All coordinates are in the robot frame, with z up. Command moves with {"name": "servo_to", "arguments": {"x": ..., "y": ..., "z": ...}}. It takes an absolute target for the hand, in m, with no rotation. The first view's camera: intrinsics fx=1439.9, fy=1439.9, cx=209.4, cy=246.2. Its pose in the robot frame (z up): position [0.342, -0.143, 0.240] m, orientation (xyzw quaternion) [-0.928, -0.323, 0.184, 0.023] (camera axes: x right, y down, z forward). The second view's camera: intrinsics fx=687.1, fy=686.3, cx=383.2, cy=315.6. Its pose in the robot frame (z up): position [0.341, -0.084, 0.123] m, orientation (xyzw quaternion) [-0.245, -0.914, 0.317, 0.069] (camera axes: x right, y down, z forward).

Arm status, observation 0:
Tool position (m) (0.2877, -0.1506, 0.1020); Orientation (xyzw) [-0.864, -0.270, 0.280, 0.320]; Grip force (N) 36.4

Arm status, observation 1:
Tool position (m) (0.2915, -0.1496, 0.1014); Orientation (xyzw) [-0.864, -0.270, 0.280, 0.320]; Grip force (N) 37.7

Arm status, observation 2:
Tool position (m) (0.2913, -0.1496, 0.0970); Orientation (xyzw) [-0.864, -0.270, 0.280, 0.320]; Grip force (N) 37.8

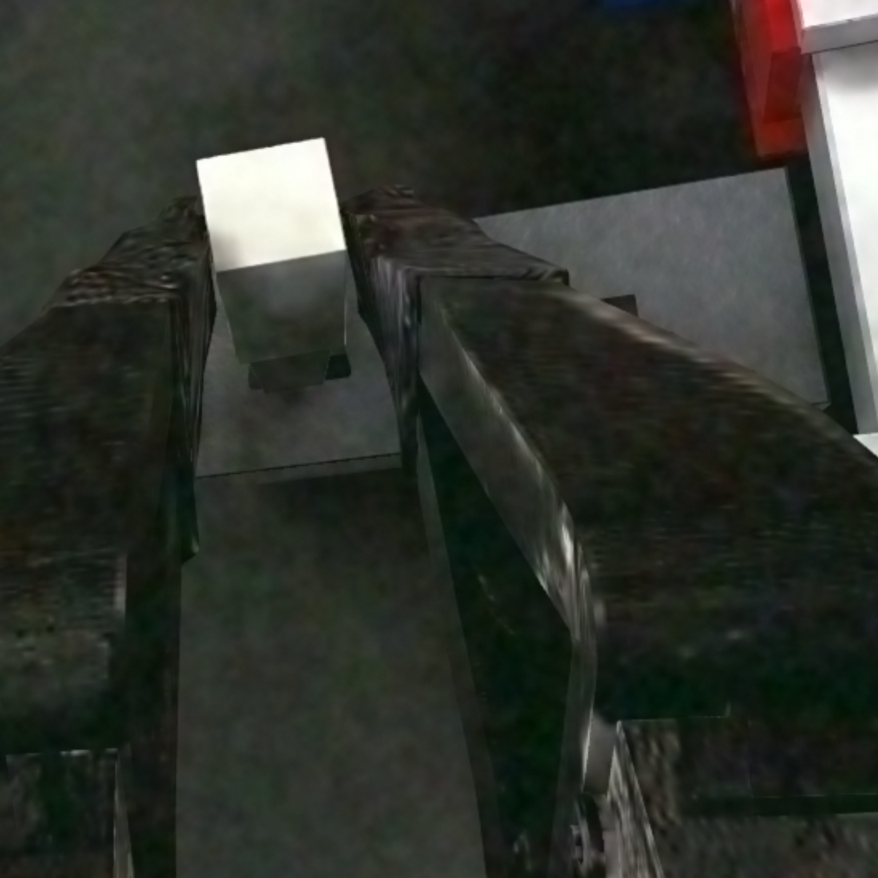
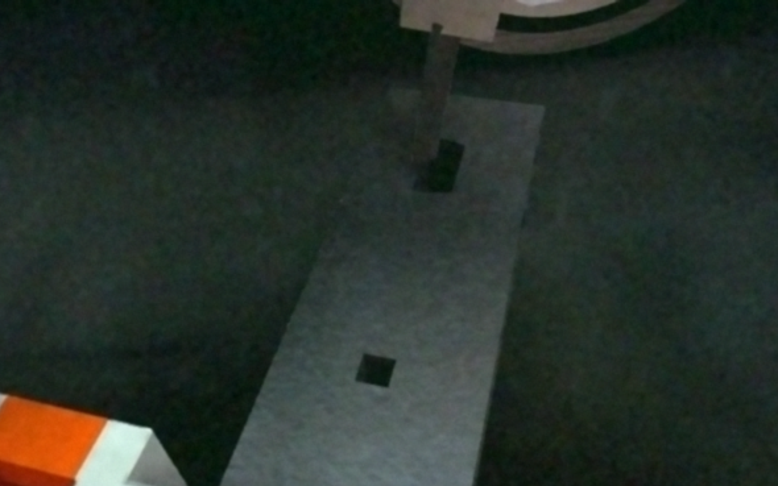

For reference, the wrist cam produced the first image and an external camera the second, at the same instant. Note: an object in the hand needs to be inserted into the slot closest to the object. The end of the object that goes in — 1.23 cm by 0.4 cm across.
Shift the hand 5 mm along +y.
{"name": "servo_to", "arguments": {"x": 0.2913, "y": -0.1446, "z": 0.0970}}
